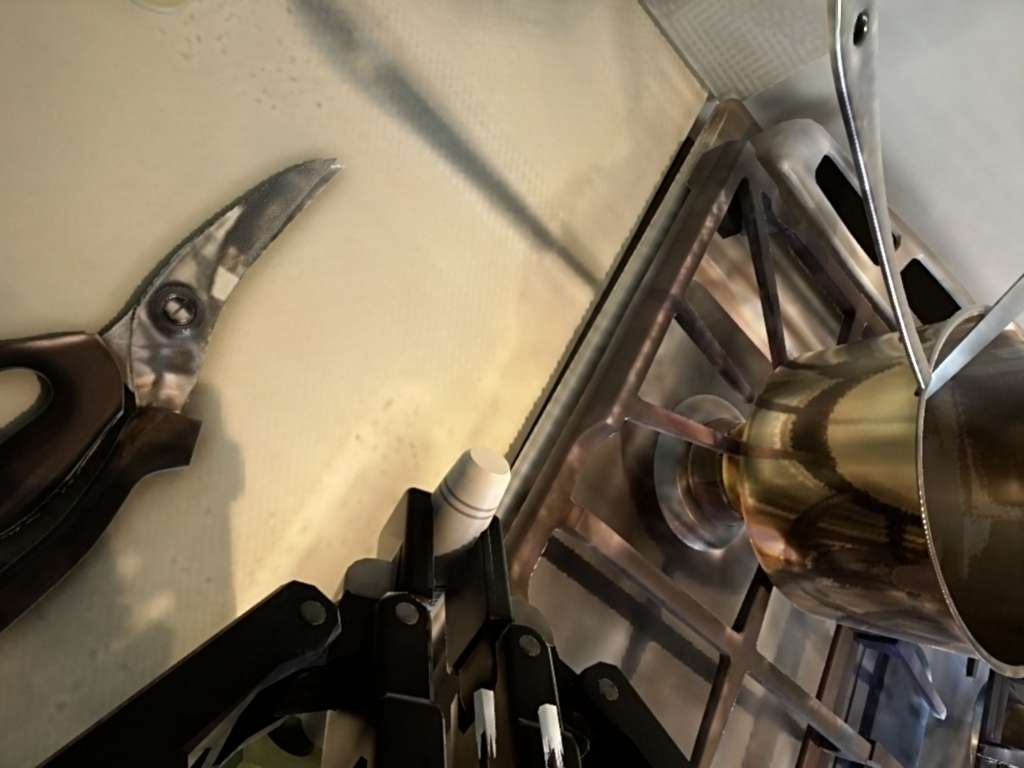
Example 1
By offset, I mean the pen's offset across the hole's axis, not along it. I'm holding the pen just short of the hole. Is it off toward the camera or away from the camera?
It's off away from the camera.

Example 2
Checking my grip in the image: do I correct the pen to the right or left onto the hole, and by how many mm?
Left, 8 mm

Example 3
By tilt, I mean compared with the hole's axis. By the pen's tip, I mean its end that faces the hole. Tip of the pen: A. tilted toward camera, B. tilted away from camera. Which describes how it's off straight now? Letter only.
B

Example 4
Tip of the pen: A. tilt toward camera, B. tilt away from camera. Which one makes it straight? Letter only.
A

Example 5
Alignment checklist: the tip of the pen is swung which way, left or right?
right

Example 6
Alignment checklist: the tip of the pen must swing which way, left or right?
left

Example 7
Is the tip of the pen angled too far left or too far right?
Too far right
